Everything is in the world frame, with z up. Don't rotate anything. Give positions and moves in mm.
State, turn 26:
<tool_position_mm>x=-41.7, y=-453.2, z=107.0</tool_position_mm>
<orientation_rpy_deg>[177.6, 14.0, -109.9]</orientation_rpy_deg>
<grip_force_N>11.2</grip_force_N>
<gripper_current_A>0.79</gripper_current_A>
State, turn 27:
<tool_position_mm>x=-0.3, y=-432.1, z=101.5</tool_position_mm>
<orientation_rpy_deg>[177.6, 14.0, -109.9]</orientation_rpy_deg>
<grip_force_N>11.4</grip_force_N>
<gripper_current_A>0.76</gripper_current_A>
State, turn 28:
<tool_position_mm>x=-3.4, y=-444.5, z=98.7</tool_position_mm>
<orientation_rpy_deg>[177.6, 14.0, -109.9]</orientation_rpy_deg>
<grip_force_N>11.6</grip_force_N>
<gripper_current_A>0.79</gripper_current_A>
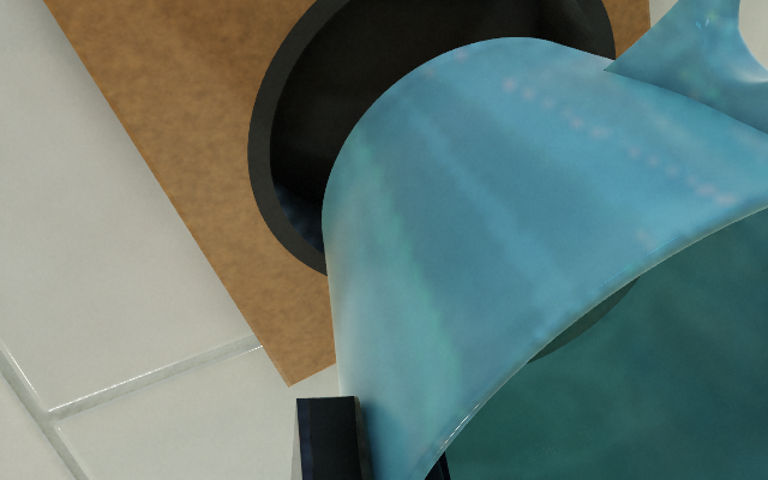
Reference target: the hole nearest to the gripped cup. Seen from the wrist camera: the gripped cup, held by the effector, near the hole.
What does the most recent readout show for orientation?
[177.6, 14.0, -109.9]
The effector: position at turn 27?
x=-0.3, y=-432.1, z=101.5
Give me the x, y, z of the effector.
x=-3.4, y=-444.5, z=98.7
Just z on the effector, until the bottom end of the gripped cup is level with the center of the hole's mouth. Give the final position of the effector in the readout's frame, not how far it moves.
x=-3.4, y=-444.5, z=81.6
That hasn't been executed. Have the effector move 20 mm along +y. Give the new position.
x=-3.4, y=-424.5, z=98.7
